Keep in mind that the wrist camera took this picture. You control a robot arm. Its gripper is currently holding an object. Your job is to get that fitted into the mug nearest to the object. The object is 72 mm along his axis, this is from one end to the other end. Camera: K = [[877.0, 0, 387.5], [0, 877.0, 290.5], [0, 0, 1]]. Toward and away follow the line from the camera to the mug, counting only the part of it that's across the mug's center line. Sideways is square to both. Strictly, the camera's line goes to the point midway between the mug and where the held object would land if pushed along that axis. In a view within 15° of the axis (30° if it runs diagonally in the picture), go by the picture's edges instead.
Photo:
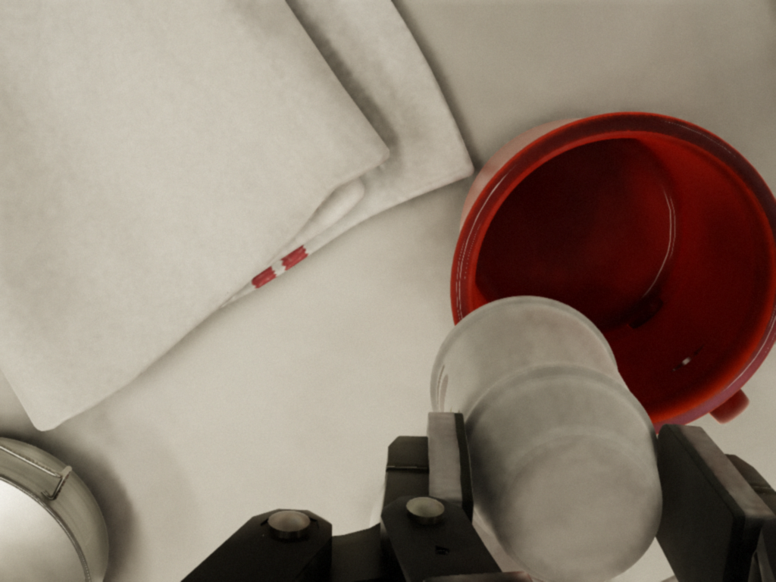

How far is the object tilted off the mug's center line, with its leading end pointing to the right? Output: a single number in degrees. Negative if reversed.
-2
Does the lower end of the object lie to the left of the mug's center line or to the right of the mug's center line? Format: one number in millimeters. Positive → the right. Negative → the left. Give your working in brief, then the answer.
Leading end at (523, 386), mug at (618, 285)
Gap along the axis ≈ 29.2 mm
Pushed straight in, it lands at (510, 349)
Its miss has a component of 125.9 px to the left
Scale that way ≈ 3.7 px/mm
Offset = 125.9 / 3.7 = 34.0 mm
So: -34.0
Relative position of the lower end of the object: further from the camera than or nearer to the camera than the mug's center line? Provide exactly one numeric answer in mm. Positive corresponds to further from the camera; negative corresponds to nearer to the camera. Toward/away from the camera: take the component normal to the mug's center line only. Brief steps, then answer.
Leading end at (523, 386), mug at (618, 285)
Gap along the axis ≈ 29.2 mm
Pushed straight in, it lands at (510, 349)
Its miss has a component of 1.1 px further from the camera
Scale that way ≈ 3.49 px/mm
Offset = 1.1 / 3.49 = 0.3 mm
So: 0.3
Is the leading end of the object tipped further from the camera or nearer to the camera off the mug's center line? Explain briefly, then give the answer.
If it were straight, the object would be seen about 22° from end-on
It's seen about 19° from end-on
Its back end leans 22 - 19 = 3° nearer to the camera, so its leading end points further from the camera
So: further
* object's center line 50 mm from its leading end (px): (557, 465)
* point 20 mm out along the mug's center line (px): (637, 305)
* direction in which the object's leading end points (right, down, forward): [0.02, -0.19, 0.98]
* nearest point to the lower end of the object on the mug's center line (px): (646, 315)
